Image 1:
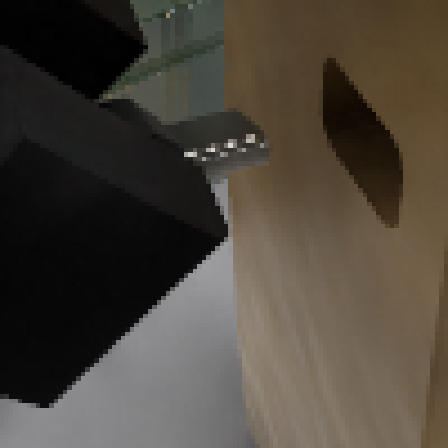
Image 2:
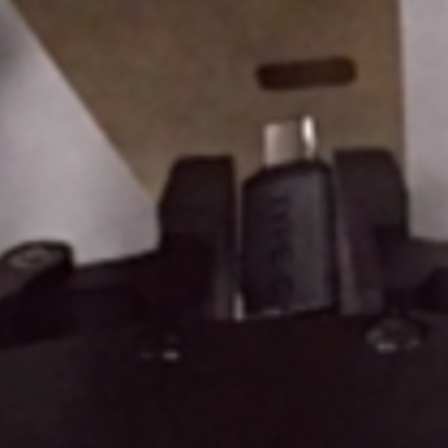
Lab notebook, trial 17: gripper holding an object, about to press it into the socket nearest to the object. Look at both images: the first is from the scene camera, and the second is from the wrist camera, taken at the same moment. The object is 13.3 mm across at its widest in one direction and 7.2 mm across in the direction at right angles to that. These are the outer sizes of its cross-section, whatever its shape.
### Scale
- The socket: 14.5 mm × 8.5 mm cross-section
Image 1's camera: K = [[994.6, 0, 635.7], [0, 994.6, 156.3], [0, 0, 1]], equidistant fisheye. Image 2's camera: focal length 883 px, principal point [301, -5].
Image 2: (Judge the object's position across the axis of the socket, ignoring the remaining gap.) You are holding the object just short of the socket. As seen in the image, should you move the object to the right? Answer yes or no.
Yes

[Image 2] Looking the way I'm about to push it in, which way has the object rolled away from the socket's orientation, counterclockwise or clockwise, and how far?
Counterclockwise, 19°.
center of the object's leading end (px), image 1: [253, 134]
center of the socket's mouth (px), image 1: [358, 140]
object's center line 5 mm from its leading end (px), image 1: [190, 149]
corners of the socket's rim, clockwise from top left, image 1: [324, 45], [405, 153], [396, 241], [320, 130]
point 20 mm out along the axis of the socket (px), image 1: [106, 205]
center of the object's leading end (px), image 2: [289, 122]
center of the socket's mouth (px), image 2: [306, 74]
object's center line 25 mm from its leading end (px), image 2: [296, 308]
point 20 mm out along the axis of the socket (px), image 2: [313, 209]
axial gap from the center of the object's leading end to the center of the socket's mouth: 0.008 m
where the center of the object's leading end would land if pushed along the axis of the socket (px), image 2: [287, 73]
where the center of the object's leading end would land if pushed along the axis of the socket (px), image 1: [345, 112]

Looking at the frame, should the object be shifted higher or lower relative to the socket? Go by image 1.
Lower

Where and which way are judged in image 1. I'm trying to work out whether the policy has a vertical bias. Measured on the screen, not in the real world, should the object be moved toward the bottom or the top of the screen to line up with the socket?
Bottom
